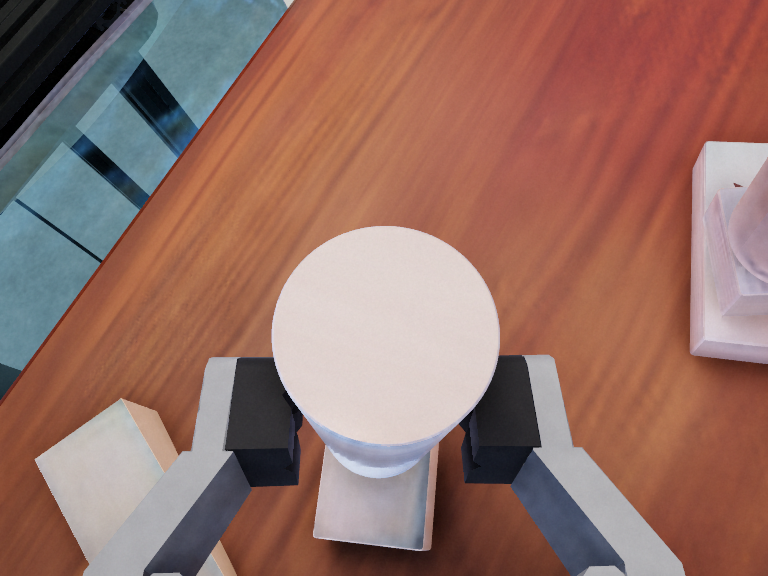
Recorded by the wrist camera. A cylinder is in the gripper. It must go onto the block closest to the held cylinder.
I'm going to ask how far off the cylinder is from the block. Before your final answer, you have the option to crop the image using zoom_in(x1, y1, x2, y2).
zoom_in(70, 116, 530, 576)
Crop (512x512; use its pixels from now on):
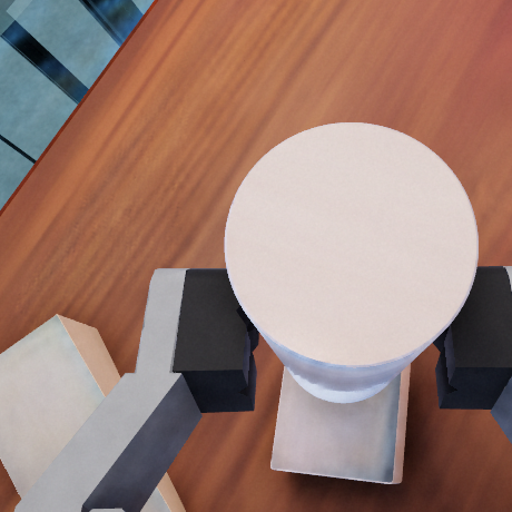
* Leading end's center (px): (343, 337)
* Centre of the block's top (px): (344, 342)
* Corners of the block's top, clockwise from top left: (303, 222), (414, 226), (394, 485), (268, 469)
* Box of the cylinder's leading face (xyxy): [281, 276, 405, 402]
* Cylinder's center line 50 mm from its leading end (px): (347, 298)
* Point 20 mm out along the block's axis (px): (326, 326)
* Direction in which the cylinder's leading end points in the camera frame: [-0.02, 0.34, 0.94]
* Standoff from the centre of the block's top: 3.7 mm
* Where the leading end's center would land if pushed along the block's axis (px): (346, 340)
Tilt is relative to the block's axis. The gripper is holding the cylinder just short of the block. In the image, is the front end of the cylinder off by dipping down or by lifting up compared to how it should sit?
up
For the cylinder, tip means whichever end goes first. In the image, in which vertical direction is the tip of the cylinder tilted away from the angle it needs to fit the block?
Up
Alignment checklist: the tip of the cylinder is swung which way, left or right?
left
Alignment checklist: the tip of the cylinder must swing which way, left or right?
right
